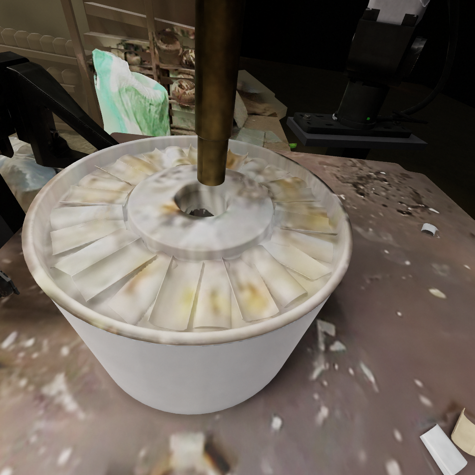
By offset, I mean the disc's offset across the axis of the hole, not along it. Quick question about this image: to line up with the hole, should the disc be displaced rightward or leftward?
It should be displaced leftward.

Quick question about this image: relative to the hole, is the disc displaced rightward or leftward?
It's displaced rightward.

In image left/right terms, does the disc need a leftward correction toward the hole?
Yes

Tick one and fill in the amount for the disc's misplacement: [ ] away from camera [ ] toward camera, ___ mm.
Away from camera, 11.7 mm

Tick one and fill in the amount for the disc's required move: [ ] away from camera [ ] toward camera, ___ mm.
Toward camera, 11.7 mm
